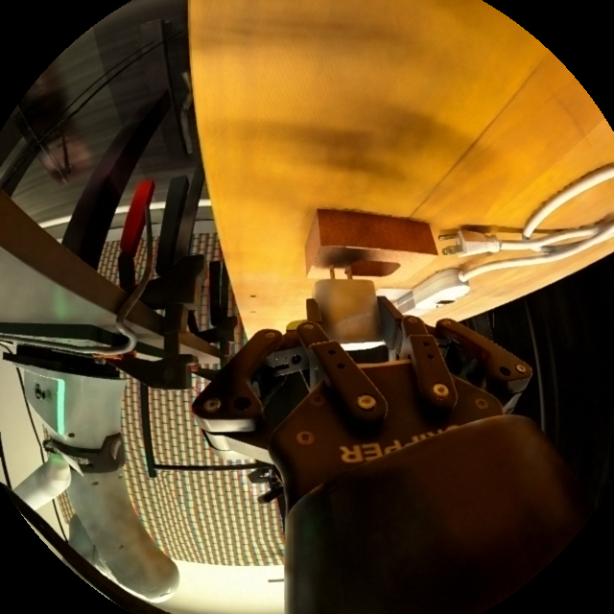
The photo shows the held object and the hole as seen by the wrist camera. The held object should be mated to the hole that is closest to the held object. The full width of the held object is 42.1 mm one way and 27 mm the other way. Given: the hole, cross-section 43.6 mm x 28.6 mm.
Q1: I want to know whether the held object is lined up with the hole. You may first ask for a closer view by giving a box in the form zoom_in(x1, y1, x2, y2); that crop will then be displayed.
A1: zoom_in(210, 170, 420, 380)
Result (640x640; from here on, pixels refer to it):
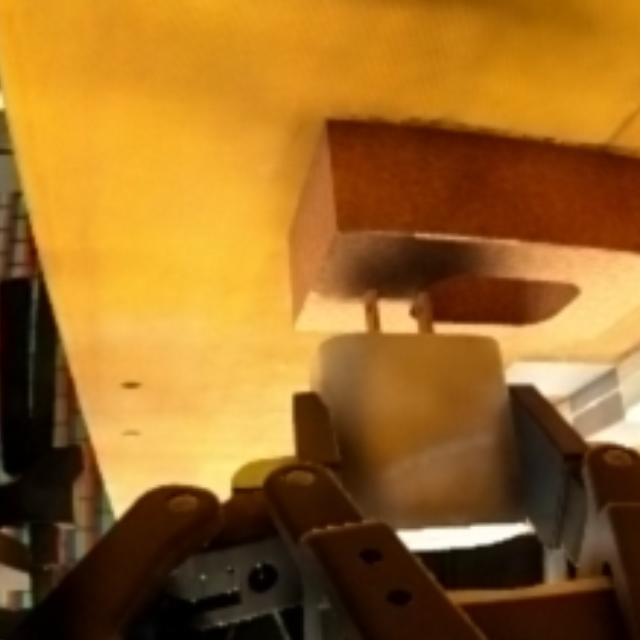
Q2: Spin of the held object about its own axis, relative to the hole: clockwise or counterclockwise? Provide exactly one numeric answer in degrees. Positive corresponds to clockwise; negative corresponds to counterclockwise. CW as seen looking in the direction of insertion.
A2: 1
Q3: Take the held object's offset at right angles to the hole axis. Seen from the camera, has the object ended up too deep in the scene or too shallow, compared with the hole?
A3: Too shallow
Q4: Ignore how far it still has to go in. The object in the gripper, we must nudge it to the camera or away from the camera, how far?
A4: Away from the camera, 21.5 mm.
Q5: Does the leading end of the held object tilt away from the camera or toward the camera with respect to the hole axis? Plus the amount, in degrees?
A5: away, 1°
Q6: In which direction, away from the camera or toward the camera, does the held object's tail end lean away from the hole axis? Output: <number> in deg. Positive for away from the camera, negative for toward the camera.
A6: -1
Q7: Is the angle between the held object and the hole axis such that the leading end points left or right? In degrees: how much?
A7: left, 1°
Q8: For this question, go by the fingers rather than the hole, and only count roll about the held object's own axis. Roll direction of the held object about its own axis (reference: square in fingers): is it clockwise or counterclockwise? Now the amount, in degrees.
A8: clockwise, 10°
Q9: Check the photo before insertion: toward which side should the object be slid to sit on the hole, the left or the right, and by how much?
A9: The right, 24.2 mm
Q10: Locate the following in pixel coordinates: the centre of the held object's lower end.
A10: (395, 293)
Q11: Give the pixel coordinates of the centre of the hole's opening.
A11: (495, 303)
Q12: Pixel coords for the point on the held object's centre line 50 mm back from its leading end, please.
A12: (421, 505)
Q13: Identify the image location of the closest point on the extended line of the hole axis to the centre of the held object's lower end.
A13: (497, 314)
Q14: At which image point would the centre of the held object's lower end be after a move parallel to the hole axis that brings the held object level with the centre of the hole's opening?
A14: (393, 280)
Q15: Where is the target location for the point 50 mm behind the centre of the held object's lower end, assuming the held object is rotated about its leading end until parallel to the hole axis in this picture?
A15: (418, 506)
